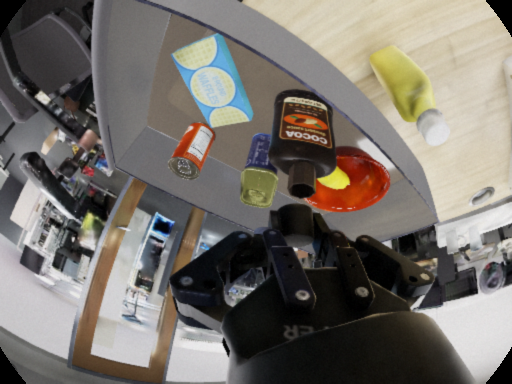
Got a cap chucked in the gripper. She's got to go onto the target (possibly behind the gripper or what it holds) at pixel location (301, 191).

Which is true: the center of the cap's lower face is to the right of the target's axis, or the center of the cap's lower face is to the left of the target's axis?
left
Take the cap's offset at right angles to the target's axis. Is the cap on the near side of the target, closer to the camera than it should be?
No
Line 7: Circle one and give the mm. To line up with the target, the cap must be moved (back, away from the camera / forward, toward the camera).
Forward, toward the camera, 4.2 mm
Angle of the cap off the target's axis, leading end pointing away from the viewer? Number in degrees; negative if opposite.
0
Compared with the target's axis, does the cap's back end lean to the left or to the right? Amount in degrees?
right, 7°
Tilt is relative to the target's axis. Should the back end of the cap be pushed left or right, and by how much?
Left, 7°
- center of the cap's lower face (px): [294, 212]
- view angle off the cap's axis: 61°
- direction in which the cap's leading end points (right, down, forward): [0.06, -0.82, 0.57]
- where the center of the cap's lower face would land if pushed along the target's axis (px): [296, 193]
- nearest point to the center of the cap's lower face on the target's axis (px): [300, 210]
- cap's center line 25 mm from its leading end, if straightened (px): [291, 240]
